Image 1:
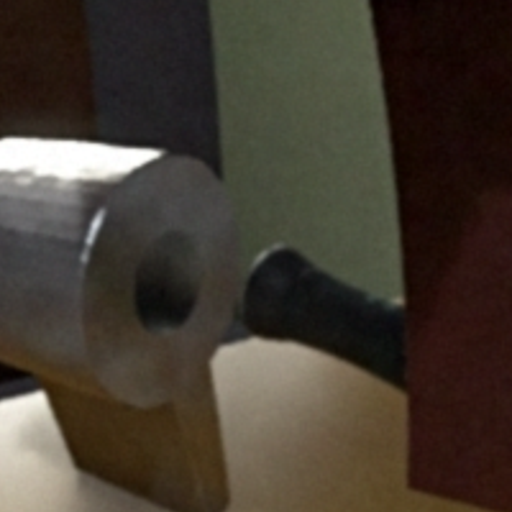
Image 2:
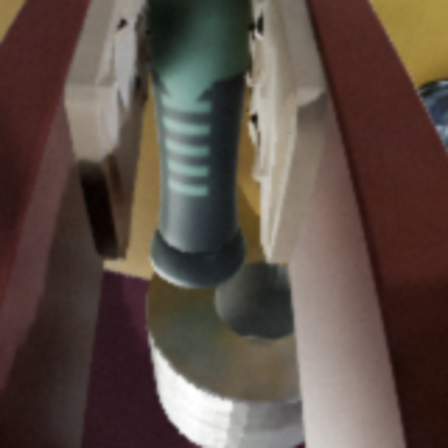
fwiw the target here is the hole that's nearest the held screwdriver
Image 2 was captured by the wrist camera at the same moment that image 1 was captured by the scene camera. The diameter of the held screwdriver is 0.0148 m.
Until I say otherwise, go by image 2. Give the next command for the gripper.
Tilt the held screwdriver's tail end 9° to the near side, pivoting on its leading end. Move the held screwdriver 11.1 mm right and 0.6 mm to the near side. Then guide it straight in.
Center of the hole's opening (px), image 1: (169, 283)
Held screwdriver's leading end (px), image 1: (259, 286)
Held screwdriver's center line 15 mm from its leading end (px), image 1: (339, 320)
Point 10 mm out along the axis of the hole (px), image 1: (221, 295)
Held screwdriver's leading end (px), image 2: (198, 262)
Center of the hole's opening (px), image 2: (264, 299)
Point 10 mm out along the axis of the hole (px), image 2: (269, 268)
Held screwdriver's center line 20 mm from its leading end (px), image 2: (199, 164)
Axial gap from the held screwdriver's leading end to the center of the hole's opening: 9.4 mm
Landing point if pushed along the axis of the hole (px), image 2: (198, 292)
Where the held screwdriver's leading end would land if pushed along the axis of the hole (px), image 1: (211, 275)

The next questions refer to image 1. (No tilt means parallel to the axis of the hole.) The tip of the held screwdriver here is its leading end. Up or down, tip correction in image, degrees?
Down 8°
